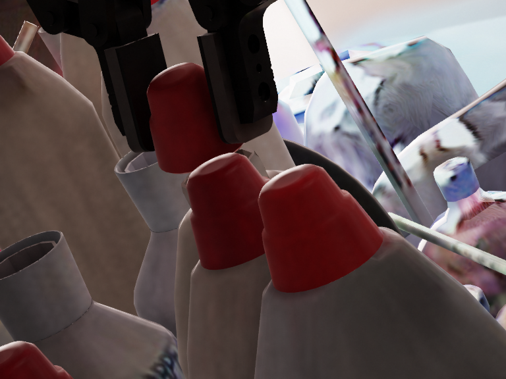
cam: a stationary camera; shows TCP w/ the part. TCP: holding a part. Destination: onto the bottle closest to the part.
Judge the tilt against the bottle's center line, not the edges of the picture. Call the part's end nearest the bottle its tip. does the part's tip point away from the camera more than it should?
yes
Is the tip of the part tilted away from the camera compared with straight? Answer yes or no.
yes
